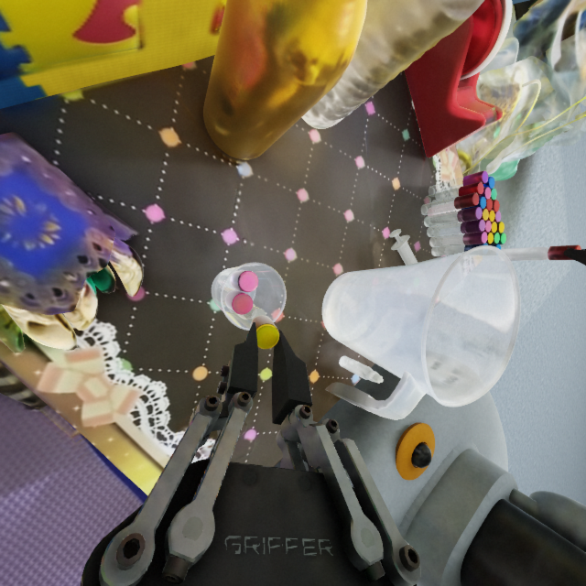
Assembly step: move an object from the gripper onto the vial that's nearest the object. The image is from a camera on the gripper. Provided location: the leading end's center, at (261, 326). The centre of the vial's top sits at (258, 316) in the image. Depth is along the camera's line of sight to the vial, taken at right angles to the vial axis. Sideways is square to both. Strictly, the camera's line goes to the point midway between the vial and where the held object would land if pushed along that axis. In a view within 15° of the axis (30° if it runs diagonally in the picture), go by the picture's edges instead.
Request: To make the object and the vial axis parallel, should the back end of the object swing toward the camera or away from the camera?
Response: Away
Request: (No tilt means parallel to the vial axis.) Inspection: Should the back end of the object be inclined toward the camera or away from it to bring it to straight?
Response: The back end should be inclined 10° away from the camera.
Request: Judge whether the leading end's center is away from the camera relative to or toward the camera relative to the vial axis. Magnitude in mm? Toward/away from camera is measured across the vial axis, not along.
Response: Toward, 3.3 mm
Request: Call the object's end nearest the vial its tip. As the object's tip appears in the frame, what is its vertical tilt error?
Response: Tip tilted up
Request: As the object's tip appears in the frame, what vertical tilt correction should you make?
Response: Tip tilted down
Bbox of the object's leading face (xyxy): [250, 315, 273, 338]
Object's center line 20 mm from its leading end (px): (266, 335)
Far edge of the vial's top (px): (265, 319)
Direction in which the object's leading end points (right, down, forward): [-0.25, -0.14, 0.96]
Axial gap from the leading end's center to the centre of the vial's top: 22.1 mm
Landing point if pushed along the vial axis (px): (251, 321)
